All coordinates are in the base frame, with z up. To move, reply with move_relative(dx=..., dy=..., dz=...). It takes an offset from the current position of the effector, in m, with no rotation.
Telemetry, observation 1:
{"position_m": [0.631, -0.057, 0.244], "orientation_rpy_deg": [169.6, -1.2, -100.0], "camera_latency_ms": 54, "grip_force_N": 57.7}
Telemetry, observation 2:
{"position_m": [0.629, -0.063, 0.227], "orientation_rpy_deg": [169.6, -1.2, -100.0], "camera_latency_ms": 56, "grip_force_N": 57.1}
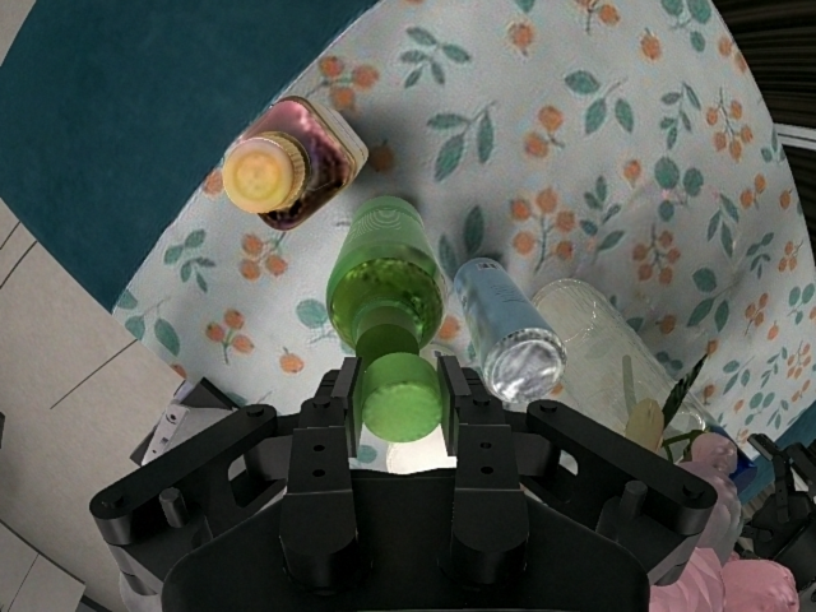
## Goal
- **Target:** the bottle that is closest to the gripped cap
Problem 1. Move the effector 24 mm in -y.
move_relative(dx=0.000, dy=-0.024, dz=0.000)
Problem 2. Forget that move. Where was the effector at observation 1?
[0.631, -0.057, 0.244]
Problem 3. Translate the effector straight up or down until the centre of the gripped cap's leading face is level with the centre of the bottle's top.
move_relative(dx=0.000, dy=0.000, dz=-0.015)
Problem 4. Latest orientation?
[169.6, -1.2, -100.0]
